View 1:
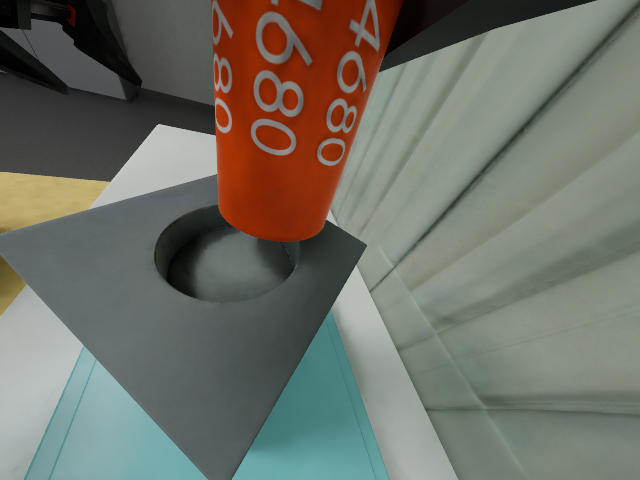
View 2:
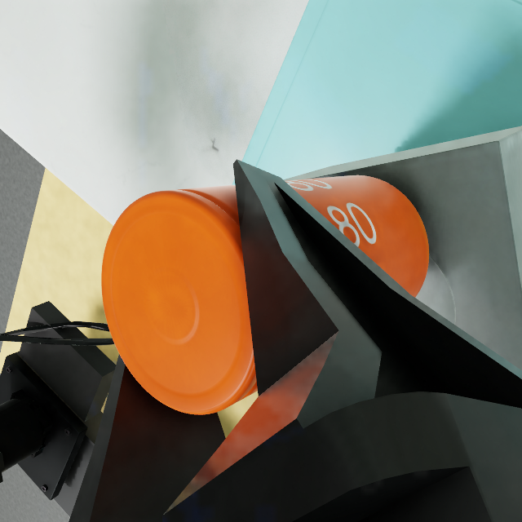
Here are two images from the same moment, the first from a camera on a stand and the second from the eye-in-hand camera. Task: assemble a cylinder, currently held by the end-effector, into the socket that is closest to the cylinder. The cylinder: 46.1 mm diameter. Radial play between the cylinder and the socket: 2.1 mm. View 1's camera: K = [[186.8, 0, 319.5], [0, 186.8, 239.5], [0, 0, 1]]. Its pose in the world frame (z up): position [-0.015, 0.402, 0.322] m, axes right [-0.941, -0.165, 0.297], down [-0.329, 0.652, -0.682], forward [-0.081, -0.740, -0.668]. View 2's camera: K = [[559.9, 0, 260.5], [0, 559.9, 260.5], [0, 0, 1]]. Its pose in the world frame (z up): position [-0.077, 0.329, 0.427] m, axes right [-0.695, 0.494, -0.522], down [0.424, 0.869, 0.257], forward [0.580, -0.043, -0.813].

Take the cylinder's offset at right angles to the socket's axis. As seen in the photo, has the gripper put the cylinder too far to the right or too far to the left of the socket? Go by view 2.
It has put it too far to the left.
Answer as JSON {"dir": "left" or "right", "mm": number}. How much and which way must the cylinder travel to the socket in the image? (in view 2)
{"dir": "right", "mm": 4}
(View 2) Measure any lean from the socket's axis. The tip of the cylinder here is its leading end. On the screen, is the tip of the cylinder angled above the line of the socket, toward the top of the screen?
No
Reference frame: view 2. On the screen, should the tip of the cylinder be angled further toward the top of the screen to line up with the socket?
Yes
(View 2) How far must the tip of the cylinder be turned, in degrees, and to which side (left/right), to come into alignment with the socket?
6.3 degrees, left
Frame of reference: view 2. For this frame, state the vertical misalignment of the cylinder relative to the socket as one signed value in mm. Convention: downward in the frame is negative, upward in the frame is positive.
+20 mm
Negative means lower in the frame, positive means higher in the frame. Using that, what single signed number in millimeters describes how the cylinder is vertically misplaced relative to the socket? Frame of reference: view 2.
+20 mm
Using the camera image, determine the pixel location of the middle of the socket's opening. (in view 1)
(237, 242)
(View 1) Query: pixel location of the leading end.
(275, 210)
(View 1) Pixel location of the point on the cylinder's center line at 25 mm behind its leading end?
(285, 153)
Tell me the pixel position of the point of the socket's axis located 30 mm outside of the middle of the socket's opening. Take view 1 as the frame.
(237, 174)
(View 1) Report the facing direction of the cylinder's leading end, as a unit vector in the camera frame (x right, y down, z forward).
[-0.28, 0.77, 0.57]
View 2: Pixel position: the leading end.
(358, 249)
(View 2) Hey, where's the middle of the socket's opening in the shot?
(375, 305)
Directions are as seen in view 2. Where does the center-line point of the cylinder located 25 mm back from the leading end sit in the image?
(315, 262)
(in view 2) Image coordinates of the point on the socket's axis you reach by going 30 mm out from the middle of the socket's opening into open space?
(337, 339)
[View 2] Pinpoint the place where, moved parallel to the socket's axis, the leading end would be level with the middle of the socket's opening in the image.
(366, 244)
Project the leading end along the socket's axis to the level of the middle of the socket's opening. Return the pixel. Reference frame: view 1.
(273, 222)
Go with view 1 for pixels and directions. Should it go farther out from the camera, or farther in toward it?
Farther in toward the camera, 15 mm.
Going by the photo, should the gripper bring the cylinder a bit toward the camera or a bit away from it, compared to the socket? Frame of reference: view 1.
A bit toward the camera, 15 mm.
